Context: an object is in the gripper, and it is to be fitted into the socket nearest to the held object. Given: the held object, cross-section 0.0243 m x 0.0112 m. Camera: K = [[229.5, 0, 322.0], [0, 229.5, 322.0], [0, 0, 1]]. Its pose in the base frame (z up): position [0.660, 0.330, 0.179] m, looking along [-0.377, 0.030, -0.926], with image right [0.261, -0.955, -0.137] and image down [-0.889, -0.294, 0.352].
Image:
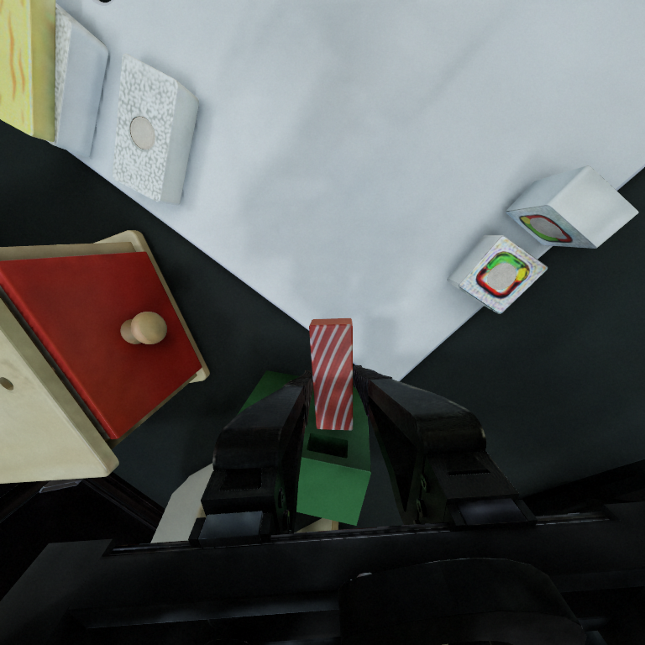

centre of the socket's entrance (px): (327, 444)
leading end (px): (334, 424)
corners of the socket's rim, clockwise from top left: (310, 432), (348, 440), (347, 458), (306, 449)
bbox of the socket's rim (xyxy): [306, 432, 348, 458]
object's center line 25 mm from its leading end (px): (333, 393)
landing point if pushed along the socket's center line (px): (332, 440)
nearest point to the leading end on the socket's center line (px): (330, 428)
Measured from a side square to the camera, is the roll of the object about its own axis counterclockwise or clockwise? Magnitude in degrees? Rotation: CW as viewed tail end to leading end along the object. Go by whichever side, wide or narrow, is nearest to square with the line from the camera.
clockwise, 4 degrees
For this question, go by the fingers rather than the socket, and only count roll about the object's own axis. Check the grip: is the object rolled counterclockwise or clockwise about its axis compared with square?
clockwise
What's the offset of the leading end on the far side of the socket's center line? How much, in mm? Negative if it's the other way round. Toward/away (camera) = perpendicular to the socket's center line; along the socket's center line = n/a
+4
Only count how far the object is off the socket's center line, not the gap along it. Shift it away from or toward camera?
Toward
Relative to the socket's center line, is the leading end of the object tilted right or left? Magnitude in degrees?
right, 10 degrees
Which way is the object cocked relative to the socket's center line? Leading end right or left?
right
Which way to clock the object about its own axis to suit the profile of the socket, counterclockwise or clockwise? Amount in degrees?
clockwise, 2 degrees
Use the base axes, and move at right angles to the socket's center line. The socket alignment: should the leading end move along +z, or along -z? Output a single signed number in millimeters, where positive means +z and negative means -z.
+4
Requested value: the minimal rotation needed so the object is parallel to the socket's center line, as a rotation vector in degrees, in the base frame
[0, 0, -9]
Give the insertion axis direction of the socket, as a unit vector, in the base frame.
[-0.99, -0.15, 0.00]
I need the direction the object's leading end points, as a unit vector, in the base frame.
[-0.95, -0.31, 0.01]
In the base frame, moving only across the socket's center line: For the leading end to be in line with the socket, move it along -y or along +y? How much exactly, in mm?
+y, 2 mm
